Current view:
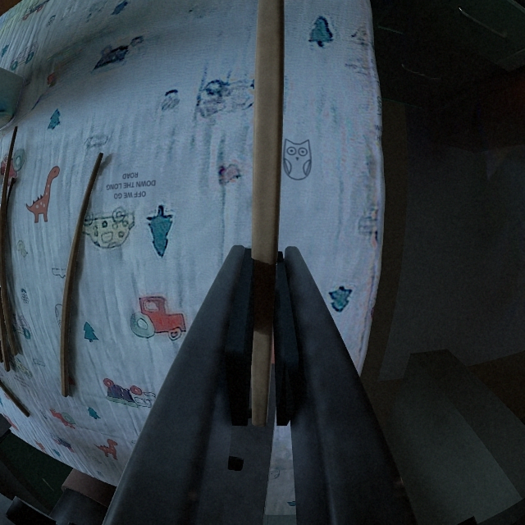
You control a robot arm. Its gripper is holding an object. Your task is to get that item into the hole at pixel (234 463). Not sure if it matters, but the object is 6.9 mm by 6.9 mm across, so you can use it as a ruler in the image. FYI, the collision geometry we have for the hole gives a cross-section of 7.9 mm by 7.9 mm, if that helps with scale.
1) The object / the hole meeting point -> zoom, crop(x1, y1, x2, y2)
crop(180, 370, 310, 500)
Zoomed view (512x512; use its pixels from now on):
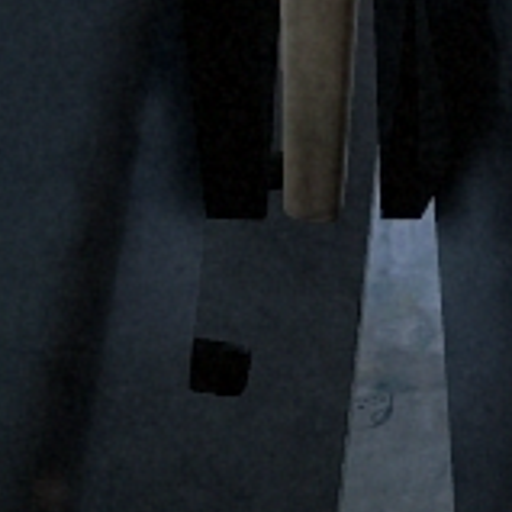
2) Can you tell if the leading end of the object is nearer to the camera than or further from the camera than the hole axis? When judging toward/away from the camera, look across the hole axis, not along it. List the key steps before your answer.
Leading end at (314, 204), hole at (214, 366)
Gap along the axis ≈ 9.7 mm
Pushed straight in, it lands at (313, 252)
Its miss has a component of 114.1 px further from the camera
Scale that way ≈ 6.22 px/mm
Offset = 114.1 / 6.22 = 18.3 mm
Answer: further
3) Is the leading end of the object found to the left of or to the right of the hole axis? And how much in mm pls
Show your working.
Leading end at (314, 204), hole at (214, 366)
Gap along the axis ≈ 9.7 mm
Pushed straight in, it lands at (313, 252)
Its miss has a component of 100.8 px to the right
Scale that way ≈ 8.42 px/mm
Offset = 100.8 / 8.42 = 12.0 mm
Answer: right, 12.0 mm
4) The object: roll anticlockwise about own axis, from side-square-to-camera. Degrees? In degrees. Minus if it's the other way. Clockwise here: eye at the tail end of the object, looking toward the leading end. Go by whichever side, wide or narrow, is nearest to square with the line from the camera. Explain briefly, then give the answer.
Across its leading end, its midline runs from (288, 201) to (340, 207)
Square to the camera, that would run from (288, 203) to (341, 205)
So it's rolled about 7° clockwise
Answer: -7
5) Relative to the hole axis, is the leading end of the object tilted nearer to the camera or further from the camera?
further
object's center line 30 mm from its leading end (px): (319, 63)
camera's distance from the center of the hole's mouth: 12.6 cm
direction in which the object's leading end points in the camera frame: [-0.02, 0.90, 0.43]
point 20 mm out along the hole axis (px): (206, 266)
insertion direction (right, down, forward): [-0.02, 0.98, 0.21]
